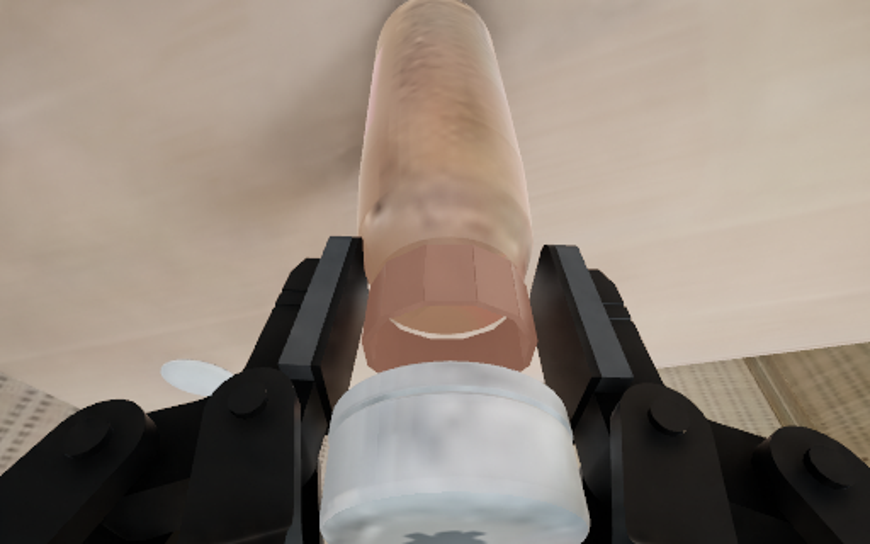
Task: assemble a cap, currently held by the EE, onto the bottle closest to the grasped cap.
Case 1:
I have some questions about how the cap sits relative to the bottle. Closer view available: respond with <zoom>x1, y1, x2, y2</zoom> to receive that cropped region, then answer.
<zoom>260, 194, 610, 544</zoom>
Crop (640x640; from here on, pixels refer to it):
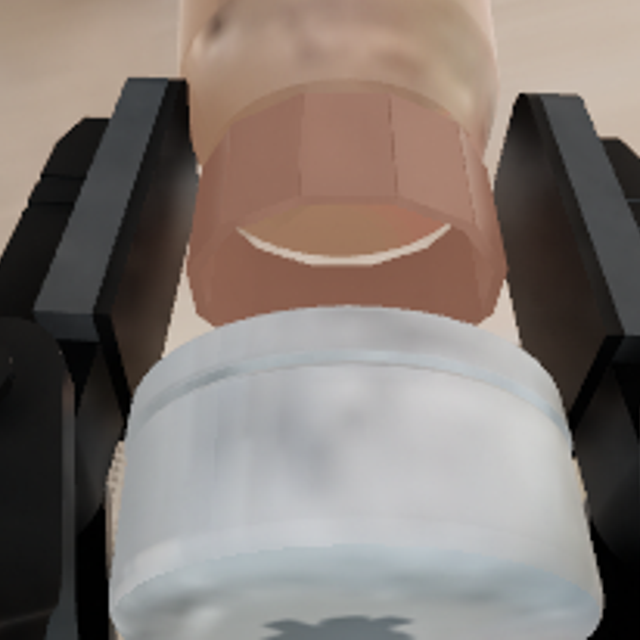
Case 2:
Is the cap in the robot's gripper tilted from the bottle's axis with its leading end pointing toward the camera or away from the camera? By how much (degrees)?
Away, 4 degrees
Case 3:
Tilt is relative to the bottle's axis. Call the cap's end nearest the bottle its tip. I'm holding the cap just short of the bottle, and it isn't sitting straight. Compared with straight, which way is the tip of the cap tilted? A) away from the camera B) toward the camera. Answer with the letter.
A
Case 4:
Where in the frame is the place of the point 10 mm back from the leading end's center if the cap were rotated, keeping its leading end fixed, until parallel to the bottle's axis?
x=346, y=541
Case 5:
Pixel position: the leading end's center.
x=345, y=427
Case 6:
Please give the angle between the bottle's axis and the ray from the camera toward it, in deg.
58 degrees
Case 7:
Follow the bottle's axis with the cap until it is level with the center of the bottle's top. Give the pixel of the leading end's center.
x=344, y=296
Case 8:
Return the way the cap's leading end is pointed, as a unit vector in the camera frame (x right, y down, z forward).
[0.00, -0.67, 0.74]
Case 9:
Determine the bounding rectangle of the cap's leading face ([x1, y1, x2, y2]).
[132, 303, 561, 511]
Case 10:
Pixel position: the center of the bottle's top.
x=345, y=294
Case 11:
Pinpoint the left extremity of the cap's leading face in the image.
x=135, y=429
